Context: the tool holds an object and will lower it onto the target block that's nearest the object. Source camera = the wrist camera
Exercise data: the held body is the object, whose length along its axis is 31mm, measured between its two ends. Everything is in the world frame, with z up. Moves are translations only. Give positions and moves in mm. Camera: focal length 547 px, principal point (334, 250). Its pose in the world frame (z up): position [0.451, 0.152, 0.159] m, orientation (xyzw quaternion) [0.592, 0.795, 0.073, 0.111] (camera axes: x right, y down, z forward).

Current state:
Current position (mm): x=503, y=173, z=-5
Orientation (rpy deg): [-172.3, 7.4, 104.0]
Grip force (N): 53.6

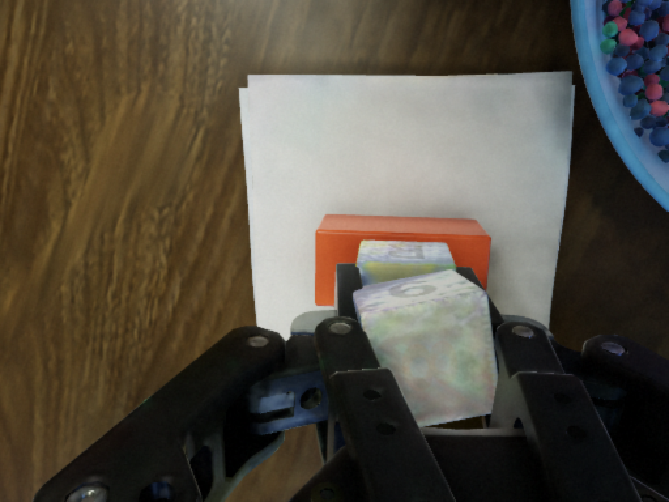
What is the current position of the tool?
x=503, y=173, z=-5

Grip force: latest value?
53.6 N
